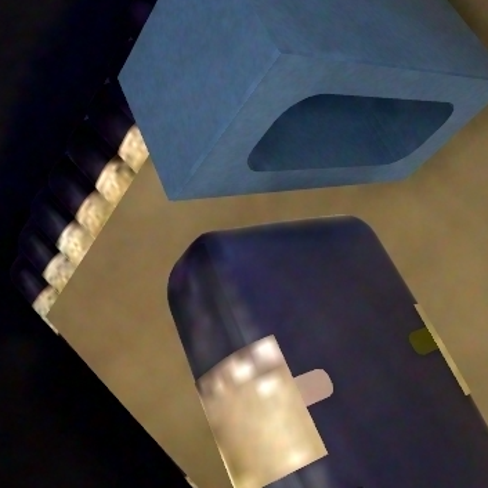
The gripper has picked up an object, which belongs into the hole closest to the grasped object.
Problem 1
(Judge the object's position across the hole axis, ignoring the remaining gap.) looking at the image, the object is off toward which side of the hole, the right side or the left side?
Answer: the left side
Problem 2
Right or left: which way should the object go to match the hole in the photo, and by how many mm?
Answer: Right, 32.5 mm
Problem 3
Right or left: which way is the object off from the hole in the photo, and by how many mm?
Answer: Left, 32.5 mm
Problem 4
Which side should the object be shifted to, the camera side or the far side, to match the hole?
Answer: The camera side, 11.3 mm.
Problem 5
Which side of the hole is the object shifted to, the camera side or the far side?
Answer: The far side, 11.3 mm.
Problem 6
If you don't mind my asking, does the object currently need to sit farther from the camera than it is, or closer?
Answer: closer
